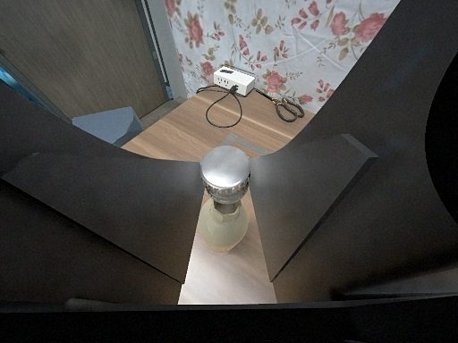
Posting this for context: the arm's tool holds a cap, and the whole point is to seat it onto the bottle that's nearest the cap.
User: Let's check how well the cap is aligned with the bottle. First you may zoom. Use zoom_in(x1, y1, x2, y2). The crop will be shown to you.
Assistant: zoom_in(190, 130, 290, 230)
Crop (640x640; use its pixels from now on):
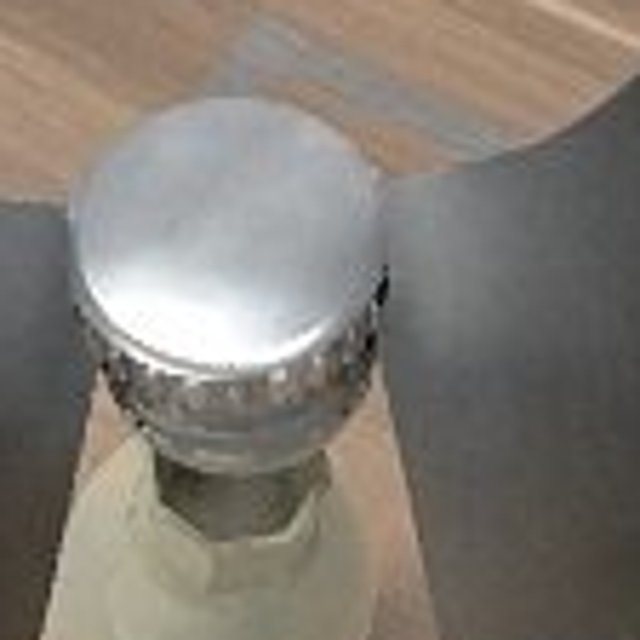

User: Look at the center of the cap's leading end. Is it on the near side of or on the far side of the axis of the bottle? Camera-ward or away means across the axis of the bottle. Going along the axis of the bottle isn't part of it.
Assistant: Far side

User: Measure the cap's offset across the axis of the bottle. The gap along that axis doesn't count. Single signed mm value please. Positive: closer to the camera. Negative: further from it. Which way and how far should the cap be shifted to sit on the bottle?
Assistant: 6

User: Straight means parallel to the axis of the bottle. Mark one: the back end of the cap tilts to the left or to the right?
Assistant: left

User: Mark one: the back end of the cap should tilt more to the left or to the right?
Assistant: right

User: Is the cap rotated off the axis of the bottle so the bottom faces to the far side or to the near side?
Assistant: Far side

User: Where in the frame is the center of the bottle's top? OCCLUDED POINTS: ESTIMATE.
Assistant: [235, 457]

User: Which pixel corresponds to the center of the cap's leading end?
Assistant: [241, 346]

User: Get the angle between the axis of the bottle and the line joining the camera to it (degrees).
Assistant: 21

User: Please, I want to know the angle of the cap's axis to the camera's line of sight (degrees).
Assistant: 25

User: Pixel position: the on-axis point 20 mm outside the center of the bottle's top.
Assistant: [244, 399]

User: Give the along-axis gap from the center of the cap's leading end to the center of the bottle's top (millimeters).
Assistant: 23

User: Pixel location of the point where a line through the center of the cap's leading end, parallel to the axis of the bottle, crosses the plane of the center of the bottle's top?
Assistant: [231, 419]

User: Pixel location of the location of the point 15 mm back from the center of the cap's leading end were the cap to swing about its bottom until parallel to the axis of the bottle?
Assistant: [249, 284]

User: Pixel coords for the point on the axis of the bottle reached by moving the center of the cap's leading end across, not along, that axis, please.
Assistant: [245, 389]
